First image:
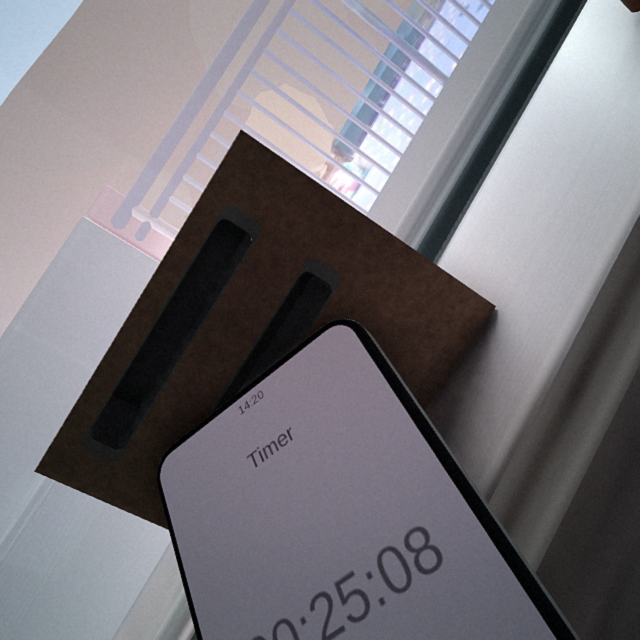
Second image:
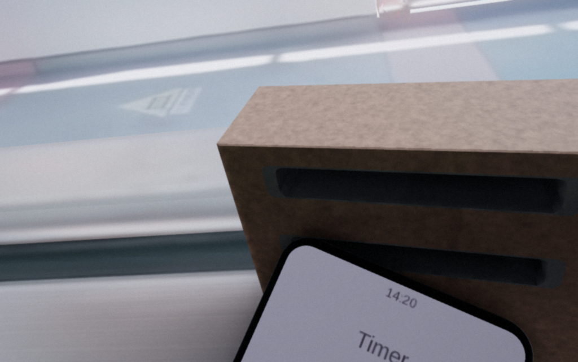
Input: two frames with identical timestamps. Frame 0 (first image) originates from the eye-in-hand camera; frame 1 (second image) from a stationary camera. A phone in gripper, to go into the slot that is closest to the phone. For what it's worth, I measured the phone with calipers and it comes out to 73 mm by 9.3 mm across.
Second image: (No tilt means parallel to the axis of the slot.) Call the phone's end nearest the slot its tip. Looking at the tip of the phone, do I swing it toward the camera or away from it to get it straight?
Away
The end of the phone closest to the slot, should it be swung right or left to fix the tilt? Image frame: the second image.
It should be swung left.
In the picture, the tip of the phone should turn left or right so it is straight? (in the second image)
left
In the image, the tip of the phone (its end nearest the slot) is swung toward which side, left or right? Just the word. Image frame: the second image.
right
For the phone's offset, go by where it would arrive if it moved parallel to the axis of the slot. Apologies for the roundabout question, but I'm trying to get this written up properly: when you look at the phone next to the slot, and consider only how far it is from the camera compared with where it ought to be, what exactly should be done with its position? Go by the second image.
Move it farther from the camera
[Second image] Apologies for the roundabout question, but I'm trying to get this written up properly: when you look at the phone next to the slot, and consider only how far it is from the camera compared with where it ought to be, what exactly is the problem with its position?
It's too close to the camera
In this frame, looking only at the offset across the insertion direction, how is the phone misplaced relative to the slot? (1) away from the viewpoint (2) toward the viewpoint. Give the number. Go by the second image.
2
